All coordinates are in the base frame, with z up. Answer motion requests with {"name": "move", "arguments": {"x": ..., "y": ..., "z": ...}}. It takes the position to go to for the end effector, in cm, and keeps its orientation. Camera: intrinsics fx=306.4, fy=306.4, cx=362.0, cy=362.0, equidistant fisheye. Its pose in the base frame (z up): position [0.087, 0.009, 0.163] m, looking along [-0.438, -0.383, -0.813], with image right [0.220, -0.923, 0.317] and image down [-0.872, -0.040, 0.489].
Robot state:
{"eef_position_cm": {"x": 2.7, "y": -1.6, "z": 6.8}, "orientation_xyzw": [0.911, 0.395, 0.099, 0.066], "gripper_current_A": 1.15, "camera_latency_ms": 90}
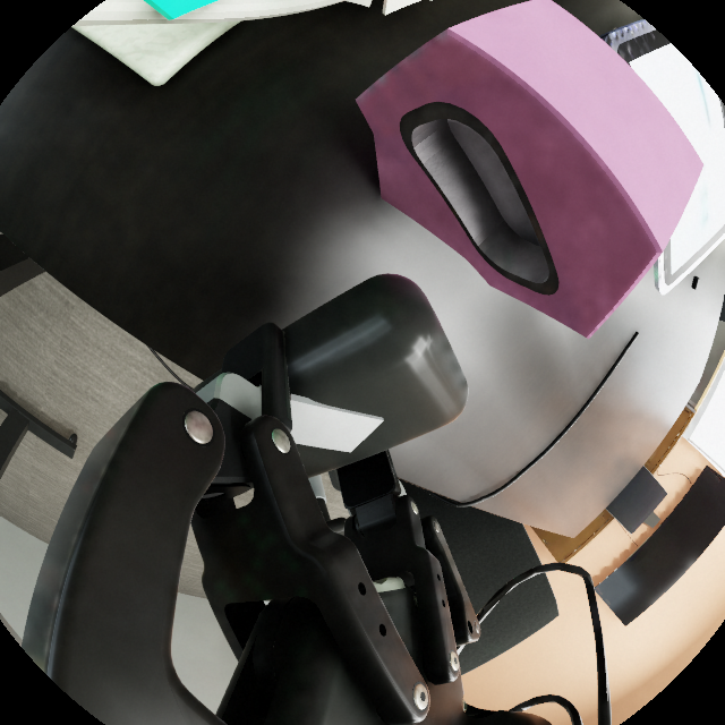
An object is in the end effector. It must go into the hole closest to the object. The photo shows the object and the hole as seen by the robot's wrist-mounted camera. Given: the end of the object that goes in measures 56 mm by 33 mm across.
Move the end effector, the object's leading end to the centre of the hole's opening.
{"name": "move", "arguments": {"x": 6.9, "y": -1.5, "z": 6.7}}
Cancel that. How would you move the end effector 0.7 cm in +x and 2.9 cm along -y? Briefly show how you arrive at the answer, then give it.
Now at {"x": 2.7, "y": -1.6, "z": 6.8}
Move by {"x": 0.7, "y": -2.9, "z": 0.0}
x: 2.7 + 0.7 = 3.4
y: -1.6 - 2.9 = -4.5
z: 6.8 + 0.0 = 6.8
Answer: {"name": "move", "arguments": {"x": 3.4, "y": -4.5, "z": 6.8}}
